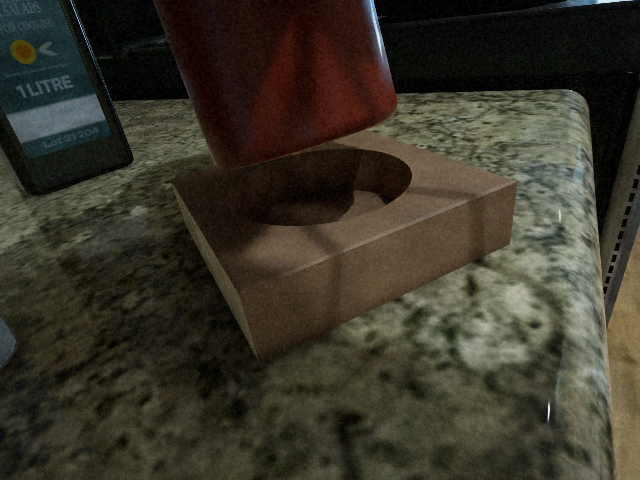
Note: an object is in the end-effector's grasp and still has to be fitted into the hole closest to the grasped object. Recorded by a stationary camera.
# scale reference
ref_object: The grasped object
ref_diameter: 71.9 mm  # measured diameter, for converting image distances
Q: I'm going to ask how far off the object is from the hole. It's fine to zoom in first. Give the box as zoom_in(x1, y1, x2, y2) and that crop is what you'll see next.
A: zoom_in(170, 0, 530, 360)
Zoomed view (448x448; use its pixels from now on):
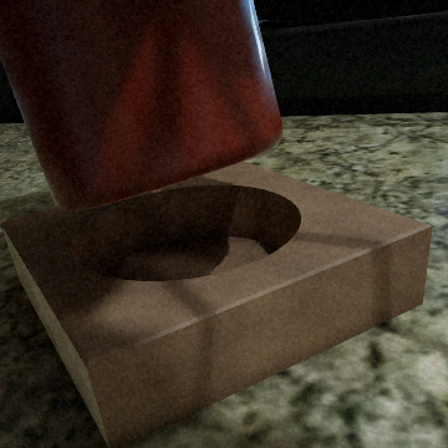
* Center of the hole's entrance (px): (184, 224)
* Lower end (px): (171, 178)
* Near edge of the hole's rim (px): (193, 278)
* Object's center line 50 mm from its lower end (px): (118, 5)
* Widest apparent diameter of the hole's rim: 232 px
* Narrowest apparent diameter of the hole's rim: 91 px
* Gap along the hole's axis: 14 mm
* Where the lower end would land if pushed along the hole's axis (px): (178, 221)
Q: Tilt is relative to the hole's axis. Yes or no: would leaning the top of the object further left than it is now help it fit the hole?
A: no
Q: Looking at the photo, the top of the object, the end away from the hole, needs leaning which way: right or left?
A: right
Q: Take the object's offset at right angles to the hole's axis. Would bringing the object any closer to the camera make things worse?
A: No
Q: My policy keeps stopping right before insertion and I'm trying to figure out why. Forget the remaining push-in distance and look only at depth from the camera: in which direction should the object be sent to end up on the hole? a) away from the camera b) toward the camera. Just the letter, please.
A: b
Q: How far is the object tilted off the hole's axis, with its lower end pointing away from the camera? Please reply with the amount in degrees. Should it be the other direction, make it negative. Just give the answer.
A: -14.4
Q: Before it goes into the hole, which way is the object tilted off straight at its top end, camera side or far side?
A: Far side
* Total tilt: 16.8 degrees
